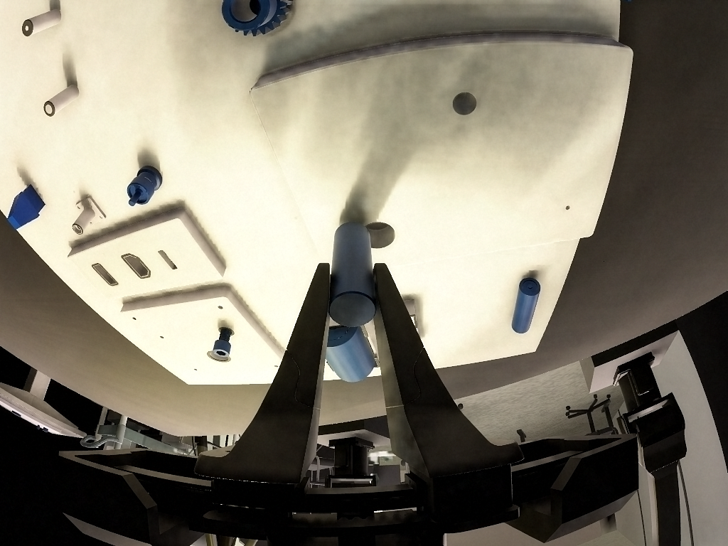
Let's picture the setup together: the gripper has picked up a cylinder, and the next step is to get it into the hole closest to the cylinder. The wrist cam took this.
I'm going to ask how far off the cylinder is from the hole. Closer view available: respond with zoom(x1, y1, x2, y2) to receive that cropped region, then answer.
zoom(270, 140, 500, 370)
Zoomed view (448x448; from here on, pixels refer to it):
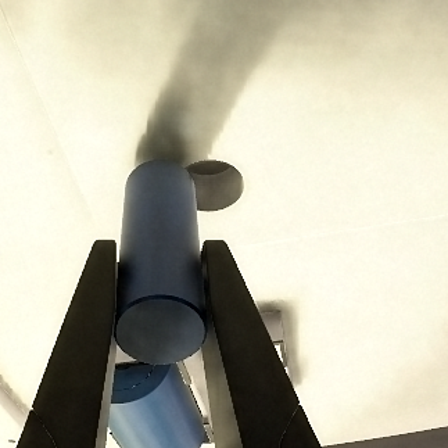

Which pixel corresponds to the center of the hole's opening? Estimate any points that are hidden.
[209, 186]

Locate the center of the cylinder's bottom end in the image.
[159, 189]

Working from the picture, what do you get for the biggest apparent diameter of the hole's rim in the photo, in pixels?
69 px

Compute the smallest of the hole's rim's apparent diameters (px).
51 px

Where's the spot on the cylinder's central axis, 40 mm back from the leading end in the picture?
[160, 299]

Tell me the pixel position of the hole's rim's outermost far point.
[209, 211]

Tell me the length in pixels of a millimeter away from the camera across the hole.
3.0

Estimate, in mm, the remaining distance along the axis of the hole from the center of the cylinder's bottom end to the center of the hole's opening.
5.3 mm

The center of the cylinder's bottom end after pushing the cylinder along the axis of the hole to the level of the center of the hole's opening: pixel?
[160, 174]

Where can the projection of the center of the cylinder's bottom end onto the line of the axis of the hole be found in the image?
[210, 202]

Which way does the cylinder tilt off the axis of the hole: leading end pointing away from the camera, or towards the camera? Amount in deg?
Away, 13°

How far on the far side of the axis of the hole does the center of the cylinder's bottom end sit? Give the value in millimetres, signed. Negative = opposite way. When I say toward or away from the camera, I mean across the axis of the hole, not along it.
-4.4

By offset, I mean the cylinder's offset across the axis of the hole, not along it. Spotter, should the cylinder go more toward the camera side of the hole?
No

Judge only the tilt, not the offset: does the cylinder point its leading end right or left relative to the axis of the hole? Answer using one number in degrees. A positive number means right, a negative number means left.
-1

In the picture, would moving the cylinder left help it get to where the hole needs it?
No

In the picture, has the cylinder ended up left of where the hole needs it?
Yes
